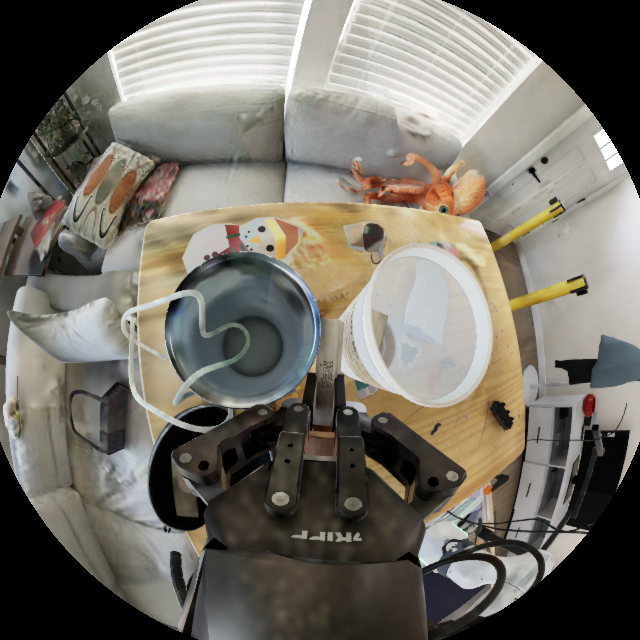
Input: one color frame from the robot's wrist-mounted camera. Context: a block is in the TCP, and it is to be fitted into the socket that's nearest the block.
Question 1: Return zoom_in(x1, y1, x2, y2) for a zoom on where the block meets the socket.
zoom_in(250, 300, 410, 460)
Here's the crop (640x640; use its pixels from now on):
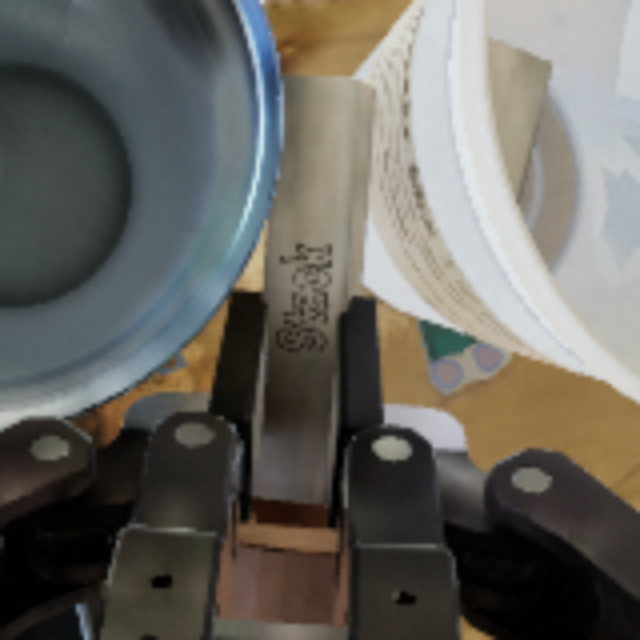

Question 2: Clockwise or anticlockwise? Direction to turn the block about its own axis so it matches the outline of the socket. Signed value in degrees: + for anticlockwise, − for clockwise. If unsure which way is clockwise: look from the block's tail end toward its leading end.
17

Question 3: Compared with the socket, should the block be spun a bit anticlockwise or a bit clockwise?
anticlockwise

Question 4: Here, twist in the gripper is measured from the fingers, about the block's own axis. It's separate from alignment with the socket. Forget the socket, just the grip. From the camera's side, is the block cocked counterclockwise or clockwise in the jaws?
clockwise

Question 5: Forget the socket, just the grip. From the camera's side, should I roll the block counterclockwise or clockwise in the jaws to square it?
counterclockwise

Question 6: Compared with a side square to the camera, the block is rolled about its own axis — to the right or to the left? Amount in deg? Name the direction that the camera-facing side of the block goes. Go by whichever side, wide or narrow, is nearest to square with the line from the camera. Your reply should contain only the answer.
Left, 9°

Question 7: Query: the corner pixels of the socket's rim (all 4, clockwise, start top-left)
[244, 491], [332, 498], [359, 531], [257, 524]

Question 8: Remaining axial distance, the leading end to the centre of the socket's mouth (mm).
6 mm

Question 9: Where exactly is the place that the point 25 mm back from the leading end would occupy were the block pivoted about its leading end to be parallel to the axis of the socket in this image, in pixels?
[315, 350]

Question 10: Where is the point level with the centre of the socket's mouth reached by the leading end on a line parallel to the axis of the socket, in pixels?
[297, 510]

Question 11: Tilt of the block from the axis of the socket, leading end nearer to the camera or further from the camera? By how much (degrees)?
Further, 11°

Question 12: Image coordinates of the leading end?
[301, 479]

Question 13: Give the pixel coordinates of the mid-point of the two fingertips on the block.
[300, 341]

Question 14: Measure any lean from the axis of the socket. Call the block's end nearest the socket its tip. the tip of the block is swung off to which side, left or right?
right

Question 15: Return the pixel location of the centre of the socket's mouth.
[298, 510]

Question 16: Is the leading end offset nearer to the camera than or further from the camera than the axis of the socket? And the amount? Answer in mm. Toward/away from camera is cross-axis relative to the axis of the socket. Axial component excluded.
Hard to tell from this view: probably between 8 mm nearer and 8 mm further. A closer look or another angle would help.
